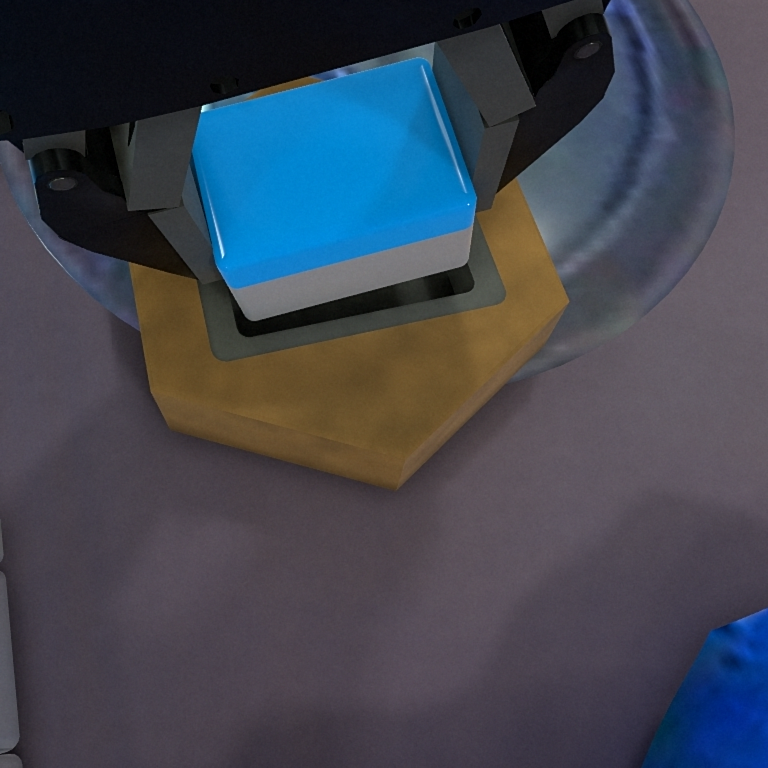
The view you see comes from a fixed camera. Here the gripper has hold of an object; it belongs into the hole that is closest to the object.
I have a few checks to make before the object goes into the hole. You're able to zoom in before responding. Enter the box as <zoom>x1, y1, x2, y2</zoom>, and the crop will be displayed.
<zoom>50, 40, 520, 510</zoom>
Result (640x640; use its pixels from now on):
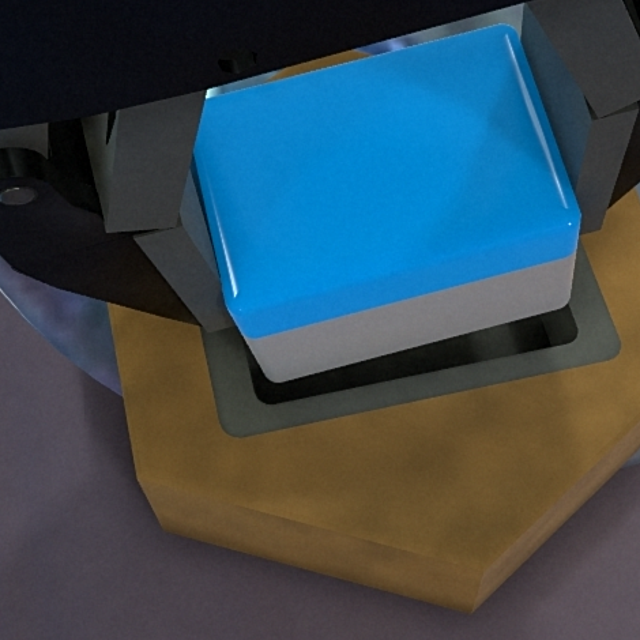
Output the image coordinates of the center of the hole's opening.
(394, 273)
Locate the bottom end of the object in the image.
(395, 252)
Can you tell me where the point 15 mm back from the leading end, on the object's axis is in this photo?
(385, 203)
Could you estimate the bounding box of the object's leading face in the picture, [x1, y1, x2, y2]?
[225, 126, 573, 388]
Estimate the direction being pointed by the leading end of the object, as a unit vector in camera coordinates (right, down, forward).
[0.04, 0.30, 0.95]
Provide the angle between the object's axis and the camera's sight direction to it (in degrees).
30°
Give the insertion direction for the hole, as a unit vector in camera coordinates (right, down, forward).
[-0.07, 0.41, 0.91]
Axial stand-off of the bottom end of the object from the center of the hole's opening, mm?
5.6 mm
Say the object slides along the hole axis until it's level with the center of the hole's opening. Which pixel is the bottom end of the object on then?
(394, 272)
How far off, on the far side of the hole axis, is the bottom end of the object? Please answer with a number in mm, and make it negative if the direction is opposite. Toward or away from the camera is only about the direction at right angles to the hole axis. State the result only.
0.3
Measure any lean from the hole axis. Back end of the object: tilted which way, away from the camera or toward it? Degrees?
Toward the camera, 7°
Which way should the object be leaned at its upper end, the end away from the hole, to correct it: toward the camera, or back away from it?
Back away from it
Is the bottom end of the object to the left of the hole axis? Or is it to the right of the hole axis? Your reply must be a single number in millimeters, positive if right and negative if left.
-0.1
